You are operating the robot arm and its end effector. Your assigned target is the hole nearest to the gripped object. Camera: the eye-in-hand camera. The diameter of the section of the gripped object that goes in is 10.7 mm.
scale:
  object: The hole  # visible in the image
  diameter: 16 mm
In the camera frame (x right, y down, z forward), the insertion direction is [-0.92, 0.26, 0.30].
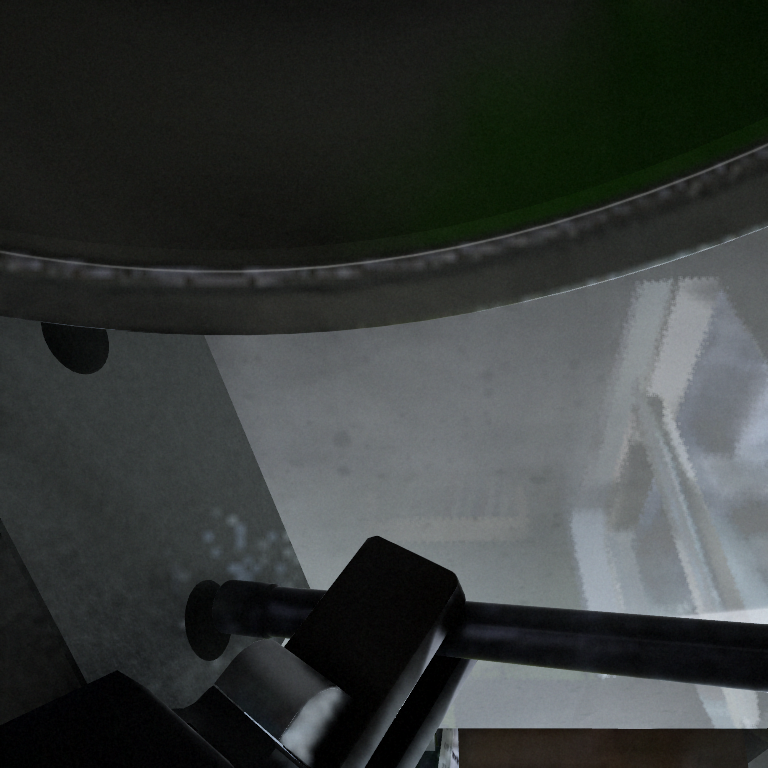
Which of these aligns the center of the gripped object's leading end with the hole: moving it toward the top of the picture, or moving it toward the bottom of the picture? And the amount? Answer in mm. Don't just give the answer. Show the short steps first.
Leading end at (226, 605), hole at (209, 619)
Gap along the axis ≈ 2.9 mm
Pushed straight in, it lands at (215, 608)
Its miss has a component of 10.2 px toward the top of the picture
Scale that way ≈ 4.99 px/mm
Offset = 10.2 / 4.99 = 2.0 mm
Answer: down, 2.0 mm

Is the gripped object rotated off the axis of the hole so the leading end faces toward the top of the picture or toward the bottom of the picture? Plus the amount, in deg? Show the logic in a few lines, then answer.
Leading end at (226, 605)
50 mm back along its center line: (456, 629)
If it were straight, that would be at (451, 564)
The difference has a component of 65.2 px toward the bottom of the picture
At about 5.73 px/mm, that's 65.2 / 5.73 = 11.4 mm
Its back end leans asin(11.4 / 50) = 13° that way, so its leading end points toward the top of the picture
Answer: up, 13 degrees

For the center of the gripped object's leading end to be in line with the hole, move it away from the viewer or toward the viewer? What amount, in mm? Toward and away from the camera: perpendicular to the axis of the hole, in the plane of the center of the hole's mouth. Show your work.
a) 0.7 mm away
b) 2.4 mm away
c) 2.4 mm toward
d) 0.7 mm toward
Leading end at (226, 605), hole at (209, 619)
Gap along the axis ≈ 2.9 mm
Pushed straight in, it lands at (215, 608)
Its miss has a component of 6.9 px away from the viewer
Scale that way ≈ 2.93 px/mm
Offset = 6.9 / 2.93 = 2.4 mm
Answer: c

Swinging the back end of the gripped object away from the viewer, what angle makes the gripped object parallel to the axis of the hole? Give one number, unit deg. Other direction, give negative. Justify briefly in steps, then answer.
If it were straight, the gripped object would be seen about 55° from end-on
It's seen about 55° from end-on
Its back end leans 55 - 55 = 0°
Answer: 0
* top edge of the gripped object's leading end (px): (229, 579)
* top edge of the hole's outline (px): (206, 579)
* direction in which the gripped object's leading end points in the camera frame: [-0.93, 0.04, 0.37]
